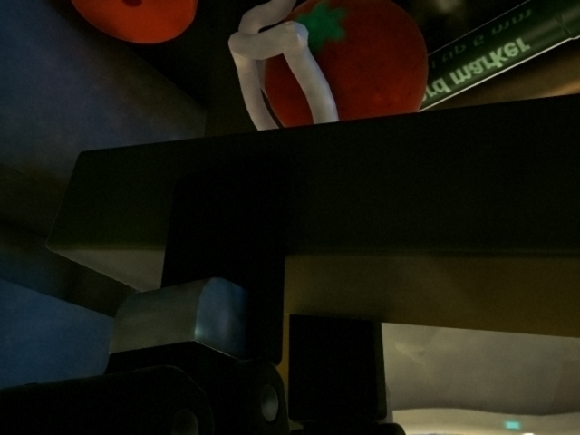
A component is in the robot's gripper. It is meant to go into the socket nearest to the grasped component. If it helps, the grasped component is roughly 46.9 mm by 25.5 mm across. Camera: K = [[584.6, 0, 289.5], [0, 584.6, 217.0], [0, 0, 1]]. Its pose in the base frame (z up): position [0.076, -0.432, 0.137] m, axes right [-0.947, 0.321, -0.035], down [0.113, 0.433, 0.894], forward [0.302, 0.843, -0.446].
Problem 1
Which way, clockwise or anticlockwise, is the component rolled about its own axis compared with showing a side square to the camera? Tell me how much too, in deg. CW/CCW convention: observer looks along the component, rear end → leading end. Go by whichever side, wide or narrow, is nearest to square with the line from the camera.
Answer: clockwise, 23°
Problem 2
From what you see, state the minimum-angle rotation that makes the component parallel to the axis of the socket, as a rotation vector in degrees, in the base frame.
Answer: [3, -10, 5]
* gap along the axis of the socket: 17.9 mm
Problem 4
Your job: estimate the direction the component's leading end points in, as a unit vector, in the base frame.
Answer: [0.97, 0.17, -0.18]
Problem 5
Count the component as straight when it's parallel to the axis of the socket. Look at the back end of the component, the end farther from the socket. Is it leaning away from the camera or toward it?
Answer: Toward it
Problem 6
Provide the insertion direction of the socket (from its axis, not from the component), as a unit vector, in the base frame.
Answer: [0.97, 0.26, 0.00]
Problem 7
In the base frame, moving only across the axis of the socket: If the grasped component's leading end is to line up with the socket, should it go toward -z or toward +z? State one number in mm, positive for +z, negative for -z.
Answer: +1.9
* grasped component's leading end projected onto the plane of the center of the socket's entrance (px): (85, 248)
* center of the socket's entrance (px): (69, 248)
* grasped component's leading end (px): (129, 235)
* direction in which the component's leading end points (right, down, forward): [-0.85, 0.02, 0.52]
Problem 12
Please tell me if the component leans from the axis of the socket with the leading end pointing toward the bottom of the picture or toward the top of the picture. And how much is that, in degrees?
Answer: up, 11°
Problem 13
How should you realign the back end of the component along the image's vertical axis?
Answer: Tilt it up
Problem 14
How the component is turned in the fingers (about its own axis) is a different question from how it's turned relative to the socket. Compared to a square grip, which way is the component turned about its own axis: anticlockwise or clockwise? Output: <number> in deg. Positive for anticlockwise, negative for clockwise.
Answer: +1
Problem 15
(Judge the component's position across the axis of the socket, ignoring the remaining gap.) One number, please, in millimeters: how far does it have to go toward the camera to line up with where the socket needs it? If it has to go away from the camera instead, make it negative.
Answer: +5.2 mm
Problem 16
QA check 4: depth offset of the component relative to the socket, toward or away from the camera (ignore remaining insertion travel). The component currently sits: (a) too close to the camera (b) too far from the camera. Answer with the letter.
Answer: b
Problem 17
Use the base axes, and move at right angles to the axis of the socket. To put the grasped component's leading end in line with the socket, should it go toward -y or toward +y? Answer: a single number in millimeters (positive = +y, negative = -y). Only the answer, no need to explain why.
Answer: -4.8
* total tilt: 12°
